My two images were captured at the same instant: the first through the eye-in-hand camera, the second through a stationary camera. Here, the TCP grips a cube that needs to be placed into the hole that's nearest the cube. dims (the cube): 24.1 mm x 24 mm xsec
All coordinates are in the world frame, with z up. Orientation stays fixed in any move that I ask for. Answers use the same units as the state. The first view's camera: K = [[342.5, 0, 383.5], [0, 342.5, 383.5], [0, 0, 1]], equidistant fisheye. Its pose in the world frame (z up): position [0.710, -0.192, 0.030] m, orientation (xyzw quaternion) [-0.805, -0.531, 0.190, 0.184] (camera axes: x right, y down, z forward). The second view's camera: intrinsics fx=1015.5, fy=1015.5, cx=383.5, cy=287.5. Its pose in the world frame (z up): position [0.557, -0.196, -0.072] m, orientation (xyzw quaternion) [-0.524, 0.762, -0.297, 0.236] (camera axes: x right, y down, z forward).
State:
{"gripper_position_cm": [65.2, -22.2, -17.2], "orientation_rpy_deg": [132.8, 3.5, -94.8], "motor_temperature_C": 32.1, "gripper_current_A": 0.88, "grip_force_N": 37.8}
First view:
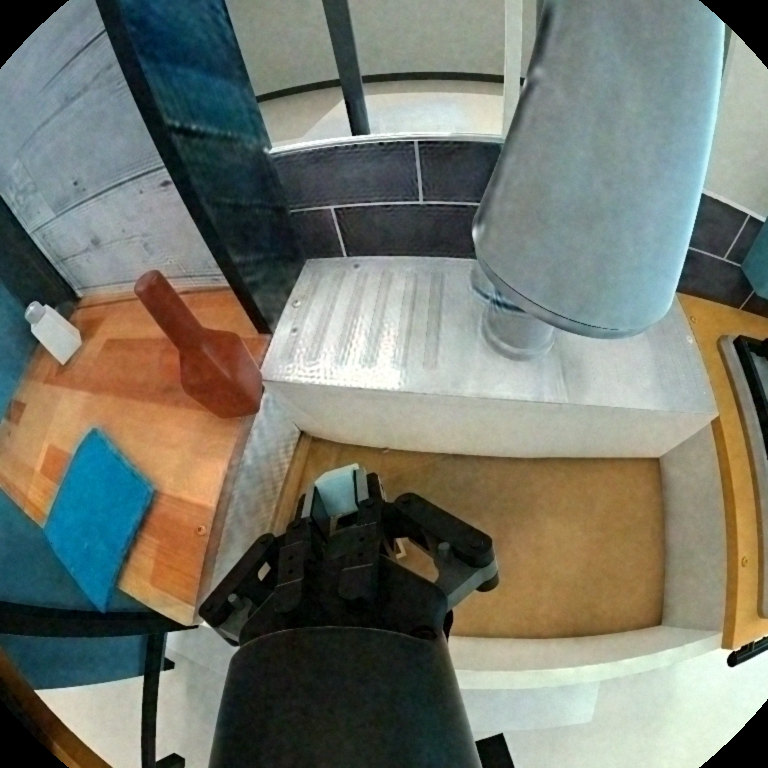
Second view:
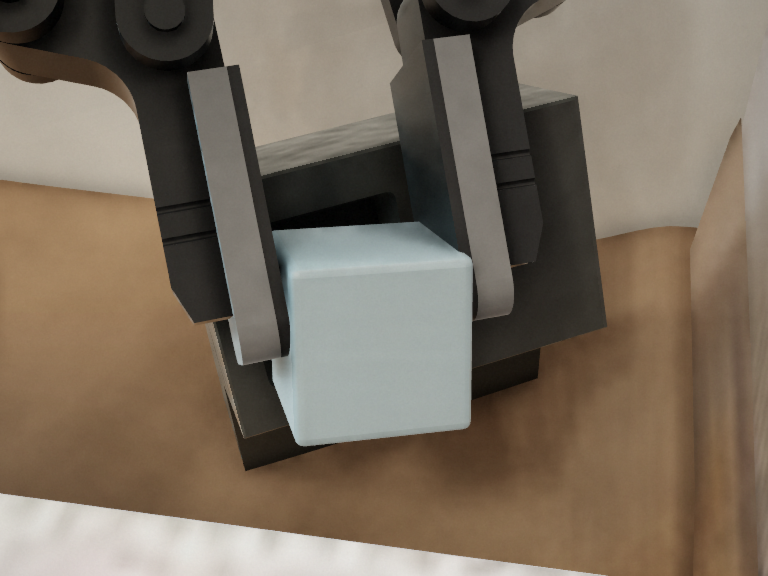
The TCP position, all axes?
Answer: [65.2, -22.2, -17.2]
